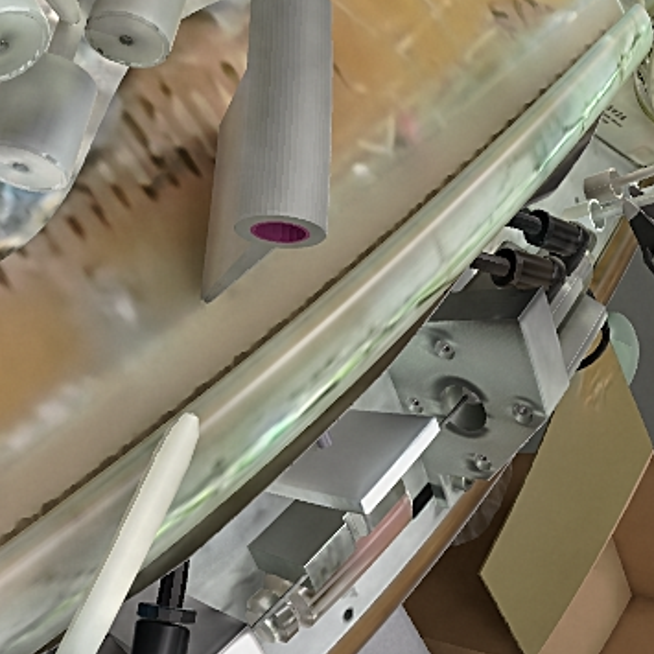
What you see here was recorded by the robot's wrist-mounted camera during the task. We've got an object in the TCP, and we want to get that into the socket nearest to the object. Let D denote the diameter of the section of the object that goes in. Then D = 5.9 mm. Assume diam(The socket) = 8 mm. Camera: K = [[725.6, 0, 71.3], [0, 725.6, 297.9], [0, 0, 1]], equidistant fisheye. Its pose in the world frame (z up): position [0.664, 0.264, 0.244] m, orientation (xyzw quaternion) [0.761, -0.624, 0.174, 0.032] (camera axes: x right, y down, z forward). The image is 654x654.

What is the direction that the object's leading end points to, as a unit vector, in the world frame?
[0.96, -0.21, 0.21]

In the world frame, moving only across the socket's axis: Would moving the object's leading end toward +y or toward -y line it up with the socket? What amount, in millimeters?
4.9 mm -y

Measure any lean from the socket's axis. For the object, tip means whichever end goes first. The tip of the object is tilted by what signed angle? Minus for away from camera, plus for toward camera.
+5°

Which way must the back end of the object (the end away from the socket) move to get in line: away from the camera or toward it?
Toward it

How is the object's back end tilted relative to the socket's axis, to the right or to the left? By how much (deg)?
17° left

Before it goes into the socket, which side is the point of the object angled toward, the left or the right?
It's angled toward the right.

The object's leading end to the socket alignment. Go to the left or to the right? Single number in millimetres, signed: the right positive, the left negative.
10.3

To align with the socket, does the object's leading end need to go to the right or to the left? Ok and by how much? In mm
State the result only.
10.3 mm right

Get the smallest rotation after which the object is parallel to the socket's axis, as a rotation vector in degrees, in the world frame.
[0, 12, 12]

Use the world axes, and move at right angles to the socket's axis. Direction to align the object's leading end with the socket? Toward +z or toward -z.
+z

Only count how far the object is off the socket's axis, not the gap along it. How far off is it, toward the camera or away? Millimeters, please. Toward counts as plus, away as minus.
-8.3 mm

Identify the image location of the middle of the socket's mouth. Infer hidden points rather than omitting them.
[280, 232]

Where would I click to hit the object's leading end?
[192, 412]

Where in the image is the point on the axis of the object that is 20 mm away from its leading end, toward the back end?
[138, 527]

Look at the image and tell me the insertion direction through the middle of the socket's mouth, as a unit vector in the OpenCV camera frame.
[0.16, -0.96, 0.23]

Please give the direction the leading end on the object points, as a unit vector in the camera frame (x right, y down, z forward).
[0.42, -0.91, 0.08]

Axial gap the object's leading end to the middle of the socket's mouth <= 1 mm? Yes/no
no

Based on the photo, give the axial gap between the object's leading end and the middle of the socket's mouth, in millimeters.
27.9

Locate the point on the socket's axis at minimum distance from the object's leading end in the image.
[261, 415]

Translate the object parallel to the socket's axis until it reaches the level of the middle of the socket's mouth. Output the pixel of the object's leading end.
[213, 243]

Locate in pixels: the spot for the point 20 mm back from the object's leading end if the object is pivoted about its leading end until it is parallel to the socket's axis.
[173, 539]

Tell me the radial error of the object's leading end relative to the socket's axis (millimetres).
13.2
